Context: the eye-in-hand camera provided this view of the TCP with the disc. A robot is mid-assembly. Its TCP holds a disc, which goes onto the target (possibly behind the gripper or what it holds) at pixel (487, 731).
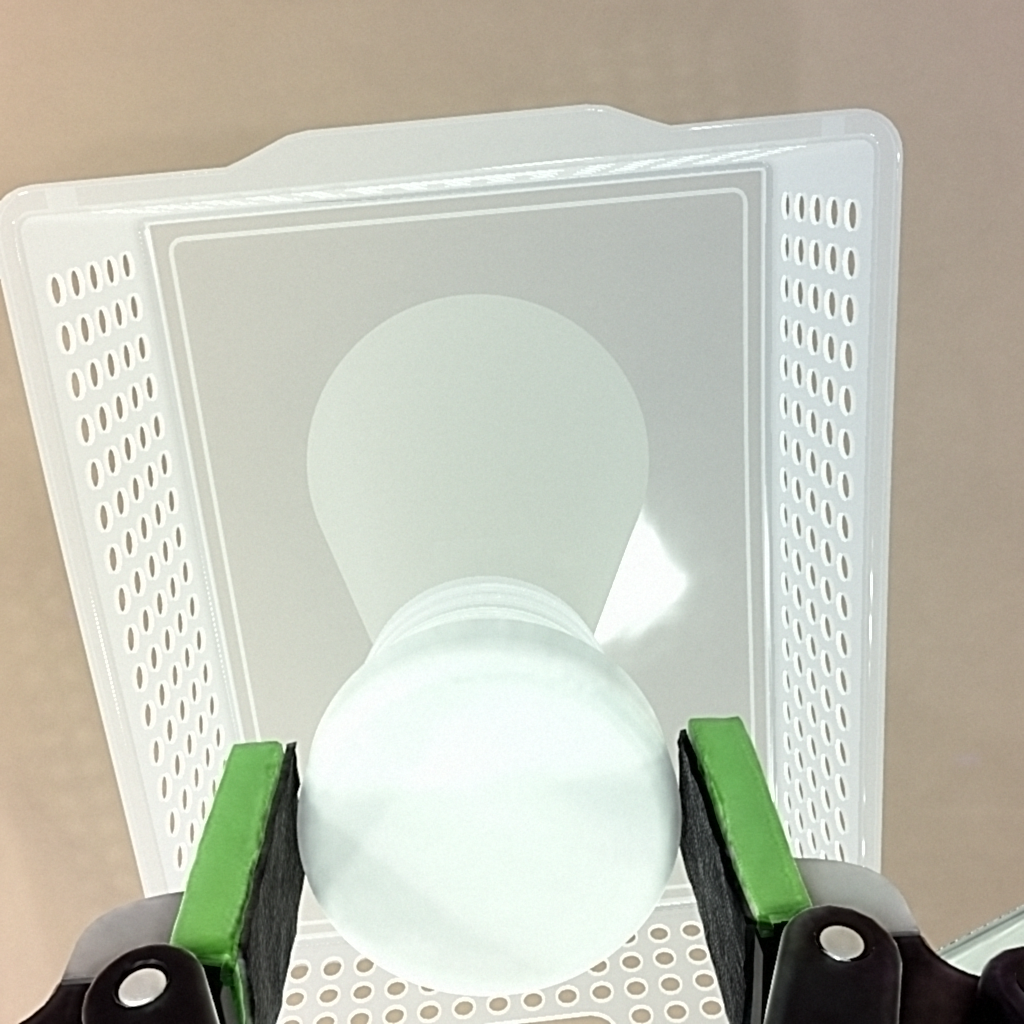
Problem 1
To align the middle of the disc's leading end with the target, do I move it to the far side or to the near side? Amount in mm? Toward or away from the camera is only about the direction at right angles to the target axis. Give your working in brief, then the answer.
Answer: Leading end at (489, 784), target at (487, 731)
Gap along the axis ≈ 26.6 mm
Pushed straight on, it lands at (486, 696)
Its miss has a component of 34.9 px to the near side
Scale that way ≈ 5.19 px/mm
Offset = 34.9 / 5.19 = 6.7 mm
Answer: 6.7 mm to the far side
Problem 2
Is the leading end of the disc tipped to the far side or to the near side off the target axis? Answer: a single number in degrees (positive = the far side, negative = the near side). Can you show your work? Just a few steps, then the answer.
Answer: Leading end at (489, 784)
10 mm back along its center line: (490, 821)
If it were straight, that would be at (490, 825)
The difference has a component of 4.2 px to the near side
At about 6.18 px/mm, that's 4.2 / 6.18 = 0.7 mm
Its tail end leans asin(0.7 / 10) = 4° that way, so its leading end points to the far side
Answer: 4
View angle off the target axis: 30°
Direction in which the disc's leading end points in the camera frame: [-0.04, -0.26, 0.96]
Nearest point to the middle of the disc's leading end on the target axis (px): (489, 823)
